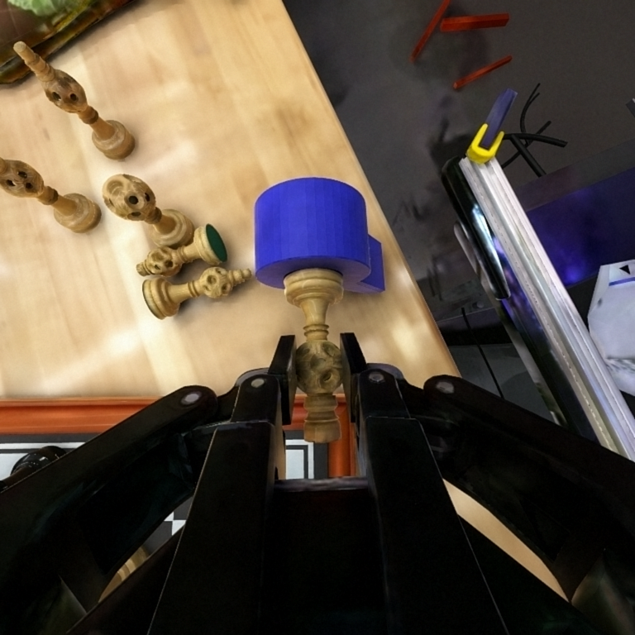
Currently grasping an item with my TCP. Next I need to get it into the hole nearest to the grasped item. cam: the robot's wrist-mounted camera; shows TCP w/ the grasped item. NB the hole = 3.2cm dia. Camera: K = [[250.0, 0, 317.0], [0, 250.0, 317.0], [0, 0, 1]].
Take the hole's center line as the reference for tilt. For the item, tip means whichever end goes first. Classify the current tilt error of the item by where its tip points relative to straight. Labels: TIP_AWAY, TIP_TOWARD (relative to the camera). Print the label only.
TIP_AWAY
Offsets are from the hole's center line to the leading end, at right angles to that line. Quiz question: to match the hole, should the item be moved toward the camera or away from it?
Away from it
